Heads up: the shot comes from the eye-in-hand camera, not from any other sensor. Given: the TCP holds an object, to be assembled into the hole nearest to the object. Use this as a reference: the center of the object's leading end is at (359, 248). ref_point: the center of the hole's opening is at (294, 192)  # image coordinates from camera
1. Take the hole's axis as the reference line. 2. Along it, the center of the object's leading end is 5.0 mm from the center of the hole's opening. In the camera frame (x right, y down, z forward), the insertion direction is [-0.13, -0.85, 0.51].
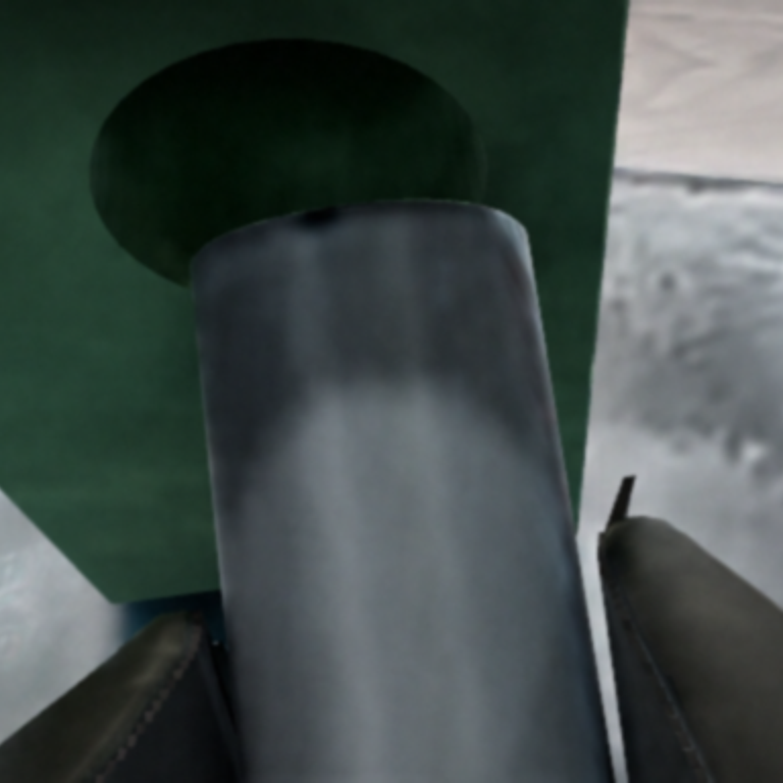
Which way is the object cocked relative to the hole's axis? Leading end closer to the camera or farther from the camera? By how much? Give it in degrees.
20° closer
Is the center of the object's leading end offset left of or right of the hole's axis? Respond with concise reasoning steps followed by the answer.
Leading end at (359, 248), hole at (294, 192)
Gap along the axis ≈ 5.0 mm
Pushed straight in, it lands at (354, 189)
Its miss has a component of 59.6 px right
Scale that way ≈ 14.84 px/mm
Offset = 59.6 / 14.84 = 4.0 mm
So: Right
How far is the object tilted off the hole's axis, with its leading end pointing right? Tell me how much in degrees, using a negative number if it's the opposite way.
-2
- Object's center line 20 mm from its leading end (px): (399, 551)
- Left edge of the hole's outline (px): (94, 204)
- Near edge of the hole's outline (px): (276, 38)
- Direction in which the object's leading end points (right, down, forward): [-0.14, -0.97, 0.19]
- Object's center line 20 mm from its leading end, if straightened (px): (388, 526)
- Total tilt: 20°
